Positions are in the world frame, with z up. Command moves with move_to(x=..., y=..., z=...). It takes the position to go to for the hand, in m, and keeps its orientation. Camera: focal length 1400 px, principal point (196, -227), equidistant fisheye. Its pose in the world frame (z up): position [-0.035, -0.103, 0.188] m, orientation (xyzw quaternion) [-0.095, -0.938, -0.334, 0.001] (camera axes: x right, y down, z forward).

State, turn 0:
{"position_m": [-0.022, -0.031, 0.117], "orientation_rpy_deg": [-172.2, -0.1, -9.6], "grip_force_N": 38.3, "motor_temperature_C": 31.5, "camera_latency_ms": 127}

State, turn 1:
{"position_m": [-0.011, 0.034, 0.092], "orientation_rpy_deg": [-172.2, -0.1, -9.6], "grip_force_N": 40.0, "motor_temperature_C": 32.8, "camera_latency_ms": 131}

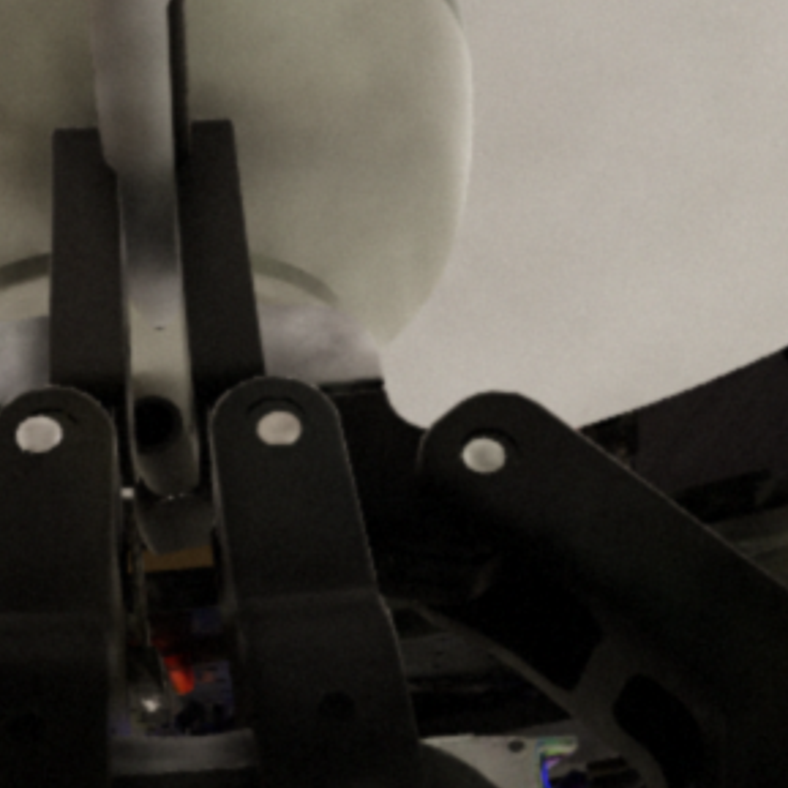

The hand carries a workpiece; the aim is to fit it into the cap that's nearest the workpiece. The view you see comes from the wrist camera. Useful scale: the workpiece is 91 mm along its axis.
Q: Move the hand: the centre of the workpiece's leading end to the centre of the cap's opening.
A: move_to(x=-0.004, y=0.061, z=0.094)
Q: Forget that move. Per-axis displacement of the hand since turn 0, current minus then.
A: [0.011, 0.065, -0.025]
